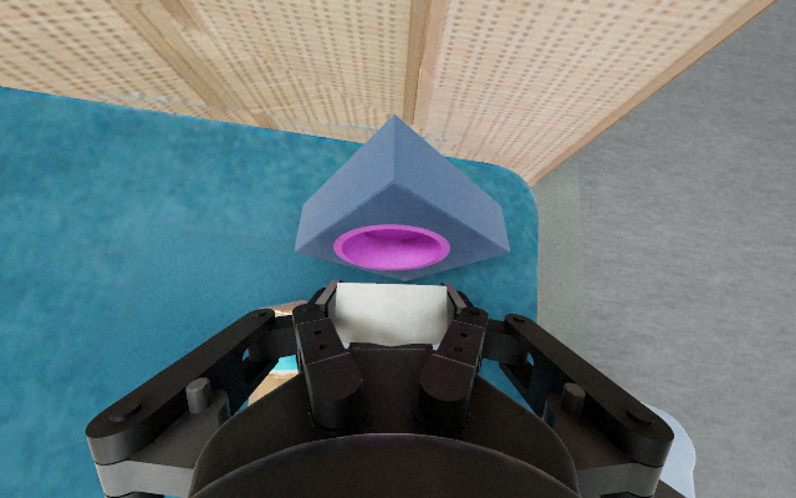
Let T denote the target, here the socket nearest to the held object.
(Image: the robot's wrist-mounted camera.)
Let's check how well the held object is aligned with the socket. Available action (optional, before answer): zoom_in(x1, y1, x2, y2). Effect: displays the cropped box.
zoom_in(270, 160, 490, 380)
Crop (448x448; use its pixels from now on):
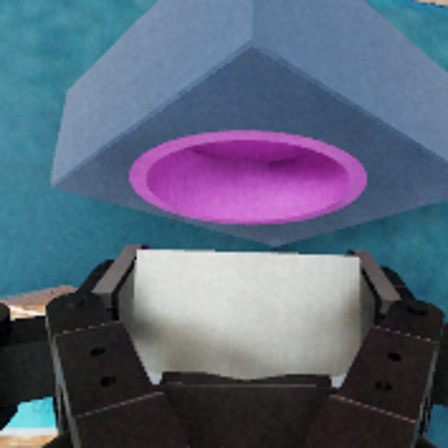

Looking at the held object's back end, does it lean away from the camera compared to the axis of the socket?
yes

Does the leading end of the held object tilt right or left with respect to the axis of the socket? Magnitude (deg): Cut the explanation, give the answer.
1.1 degrees right

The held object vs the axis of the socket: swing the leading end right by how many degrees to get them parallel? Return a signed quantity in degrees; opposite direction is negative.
-1.1

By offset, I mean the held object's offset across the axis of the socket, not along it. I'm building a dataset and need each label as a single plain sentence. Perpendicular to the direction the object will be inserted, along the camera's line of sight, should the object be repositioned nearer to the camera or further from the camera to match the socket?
It should be repositioned further from the camera.

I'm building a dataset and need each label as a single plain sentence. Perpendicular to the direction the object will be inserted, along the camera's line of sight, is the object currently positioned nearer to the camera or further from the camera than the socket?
It is positioned nearer to the camera.
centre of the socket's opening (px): (248, 188)
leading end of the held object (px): (249, 254)
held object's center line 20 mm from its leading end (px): (246, 323)
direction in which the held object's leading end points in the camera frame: [0.03, -0.99, 0.16]
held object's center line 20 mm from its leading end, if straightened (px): (248, 323)
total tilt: 14.0 degrees
